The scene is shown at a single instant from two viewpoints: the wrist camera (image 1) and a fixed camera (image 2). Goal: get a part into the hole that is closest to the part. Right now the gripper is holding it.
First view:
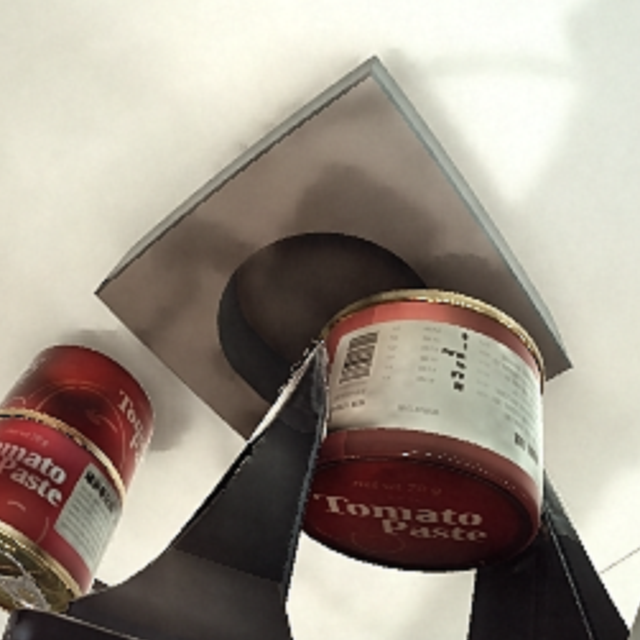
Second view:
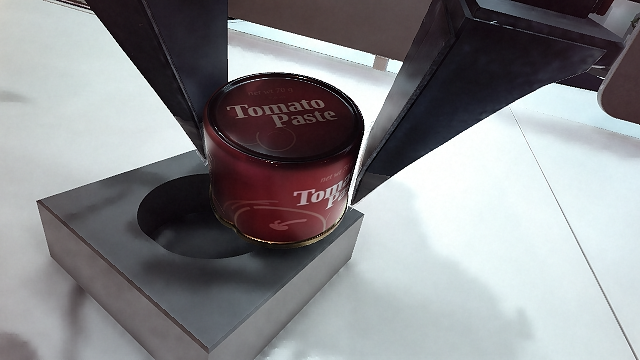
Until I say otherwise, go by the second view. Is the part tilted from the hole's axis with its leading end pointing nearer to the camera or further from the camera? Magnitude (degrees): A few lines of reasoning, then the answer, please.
If it were straight, the part would be seen about 57° from end-on
It's seen about 43° from end-on
Its back end leans 57 - 43 = 14° nearer to the camera, so its leading end points further from the camera
Answer: 14 deg further

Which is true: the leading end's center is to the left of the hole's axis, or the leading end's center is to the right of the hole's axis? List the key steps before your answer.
Leading end at (280, 192), hole at (215, 209)
Gap along the axis ≈ 9.8 mm
Pushed straight in, it lands at (277, 211)
Its miss has a component of 62.2 px to the right
Scale that way ≈ 2.52 px/mm
Offset = 62.2 / 2.52 = 24.7 mm
Answer: right

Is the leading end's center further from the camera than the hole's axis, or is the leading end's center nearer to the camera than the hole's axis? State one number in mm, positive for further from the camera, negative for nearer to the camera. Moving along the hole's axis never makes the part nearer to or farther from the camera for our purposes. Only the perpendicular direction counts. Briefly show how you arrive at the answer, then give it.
The second view: leading end at (280, 192), hole at (215, 209)
The first view: leading end at (427, 375), hole at (326, 336)
Let g be the gap along the axis, d the offset away from the second view's camera, and s the offset to the right in the second view
s ≈ 24.7 mm
In the second view it looks 7.4 mm out along the axis: 0.8 g + 0.59 d - 0.06 s = 7.4
In the first view it looks 5.1 mm out along the axis: 0.56 g - 0.83 d + 0.05 s = 5.1
Solving: g = 9.7 mm, d = 1.9 mm
Answer: 1.9

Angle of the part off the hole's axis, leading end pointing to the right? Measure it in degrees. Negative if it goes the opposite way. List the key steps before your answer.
Leading end at (280, 192)
30 mm back along its center line: (284, 132)
If it were straight, that would be at (291, 122)
The difference has a component of 7.0 px to the left
At about 2.87 px/mm, that's 7.0 / 2.87 = 2.4 mm
Its back end leans asin(2.4 / 30) = 5° that way, so its leading end points to the right
Answer: 5

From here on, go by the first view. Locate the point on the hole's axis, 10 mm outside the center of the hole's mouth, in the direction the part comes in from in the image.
(323, 360)

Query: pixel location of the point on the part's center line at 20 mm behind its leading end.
(418, 446)

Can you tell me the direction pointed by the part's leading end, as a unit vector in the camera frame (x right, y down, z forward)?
[0.17, -0.71, 0.68]

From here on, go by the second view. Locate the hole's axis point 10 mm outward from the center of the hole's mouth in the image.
(216, 188)

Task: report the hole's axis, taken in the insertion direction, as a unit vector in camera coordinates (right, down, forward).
[-0.19, 0.85, 0.50]

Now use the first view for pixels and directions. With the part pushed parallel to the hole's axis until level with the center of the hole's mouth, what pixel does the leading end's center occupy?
(426, 351)
